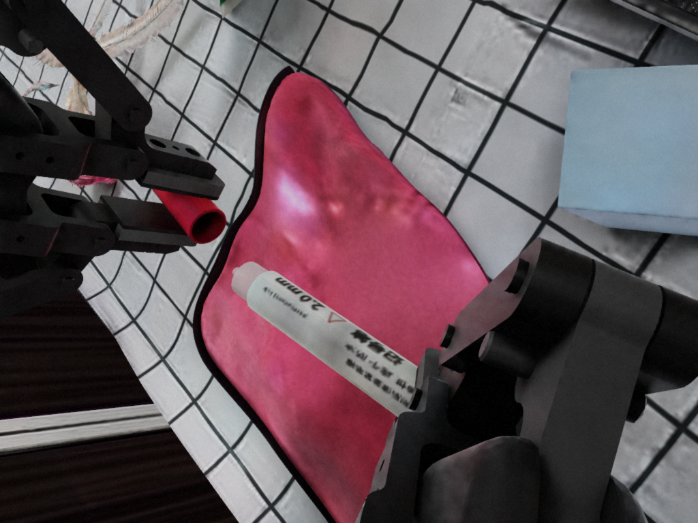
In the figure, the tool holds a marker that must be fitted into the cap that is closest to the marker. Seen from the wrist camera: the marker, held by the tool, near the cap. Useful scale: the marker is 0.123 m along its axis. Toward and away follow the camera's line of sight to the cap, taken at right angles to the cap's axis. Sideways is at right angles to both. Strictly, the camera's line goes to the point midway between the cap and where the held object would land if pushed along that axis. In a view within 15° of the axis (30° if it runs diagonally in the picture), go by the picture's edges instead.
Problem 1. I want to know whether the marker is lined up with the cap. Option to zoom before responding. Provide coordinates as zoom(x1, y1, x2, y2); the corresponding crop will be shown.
zoom(120, 110, 390, 380)
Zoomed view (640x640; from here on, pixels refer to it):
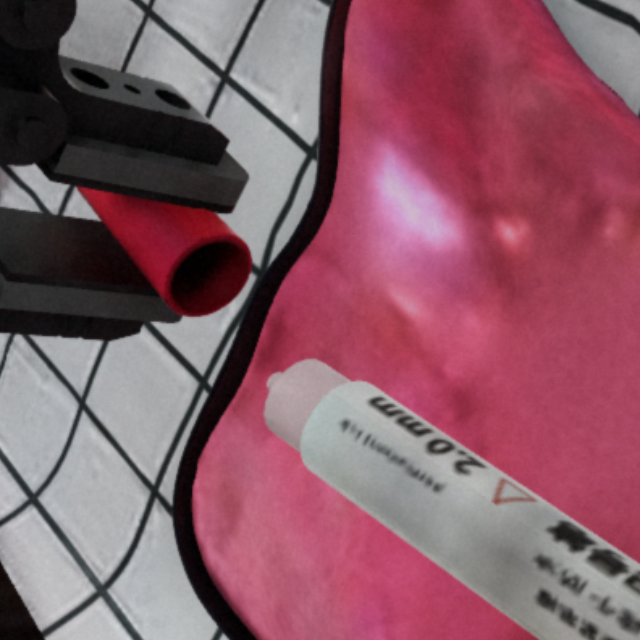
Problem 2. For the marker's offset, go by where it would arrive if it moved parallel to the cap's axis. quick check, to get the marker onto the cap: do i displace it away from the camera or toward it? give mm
away from the camera, 9 mm
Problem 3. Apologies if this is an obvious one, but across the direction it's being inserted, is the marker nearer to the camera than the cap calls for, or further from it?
nearer
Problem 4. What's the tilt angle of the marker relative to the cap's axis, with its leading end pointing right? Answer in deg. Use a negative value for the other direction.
-10
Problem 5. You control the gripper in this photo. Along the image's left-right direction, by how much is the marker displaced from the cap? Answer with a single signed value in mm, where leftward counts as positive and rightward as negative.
+3 mm
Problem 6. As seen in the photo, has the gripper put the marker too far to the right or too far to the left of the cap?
It has put it too far to the left.
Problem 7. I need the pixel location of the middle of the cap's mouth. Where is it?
[209, 277]
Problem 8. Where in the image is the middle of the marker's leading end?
[271, 378]
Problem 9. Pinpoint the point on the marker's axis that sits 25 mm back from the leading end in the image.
[385, 458]
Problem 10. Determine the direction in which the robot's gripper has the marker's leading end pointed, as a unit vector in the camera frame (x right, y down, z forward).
[-0.72, -0.44, 0.53]
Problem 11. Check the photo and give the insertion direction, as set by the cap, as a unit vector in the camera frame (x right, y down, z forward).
[-0.61, -0.57, 0.56]
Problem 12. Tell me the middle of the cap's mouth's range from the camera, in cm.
26.3 cm
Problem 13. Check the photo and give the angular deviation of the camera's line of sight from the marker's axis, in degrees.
50°
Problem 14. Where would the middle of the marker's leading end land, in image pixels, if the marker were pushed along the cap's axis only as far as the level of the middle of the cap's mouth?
[168, 261]
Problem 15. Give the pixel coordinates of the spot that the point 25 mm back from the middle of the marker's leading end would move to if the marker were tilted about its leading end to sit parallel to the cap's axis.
[363, 482]
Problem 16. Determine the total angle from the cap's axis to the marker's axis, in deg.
10°
